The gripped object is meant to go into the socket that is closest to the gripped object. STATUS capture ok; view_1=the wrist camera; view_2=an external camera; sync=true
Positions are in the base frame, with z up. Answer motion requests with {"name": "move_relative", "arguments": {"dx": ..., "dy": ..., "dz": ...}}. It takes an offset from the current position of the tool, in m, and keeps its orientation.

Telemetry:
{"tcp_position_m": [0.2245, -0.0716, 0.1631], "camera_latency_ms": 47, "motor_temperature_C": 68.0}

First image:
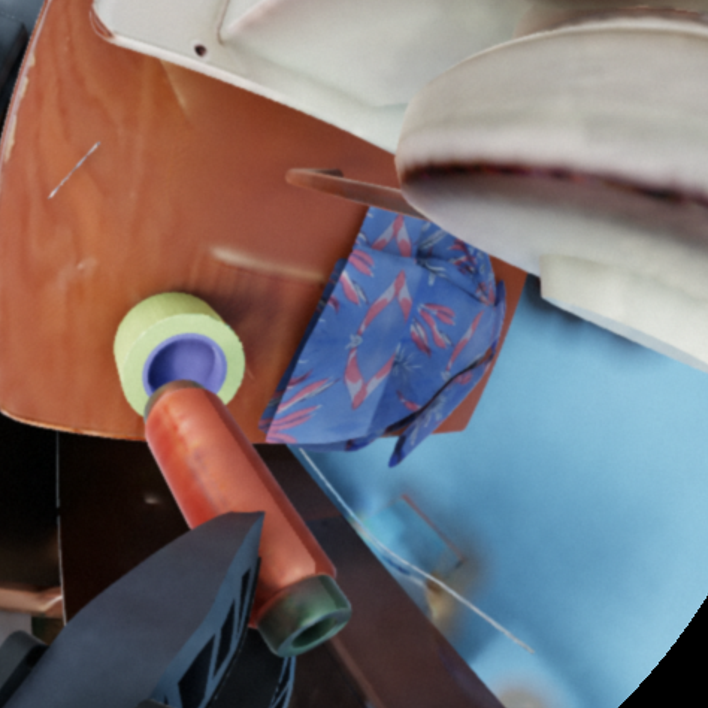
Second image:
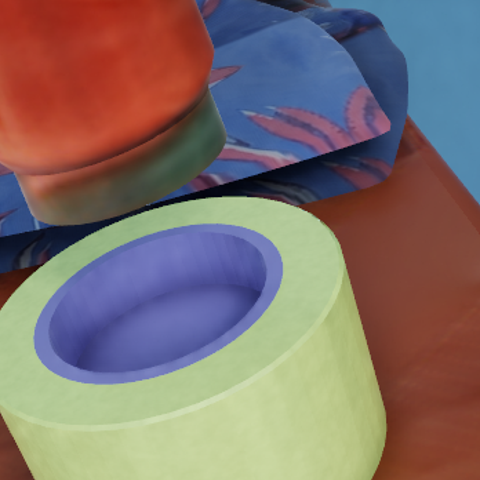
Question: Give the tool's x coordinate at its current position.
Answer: 0.2245
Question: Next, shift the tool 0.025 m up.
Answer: {"name": "move_relative", "arguments": {"dx": 0.0000, "dy": 0.0000, "dz": 0.0250}}
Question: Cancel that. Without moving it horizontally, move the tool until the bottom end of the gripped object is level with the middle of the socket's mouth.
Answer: {"name": "move_relative", "arguments": {"dx": 0.0000, "dy": 0.0000, "dz": -0.0297}}
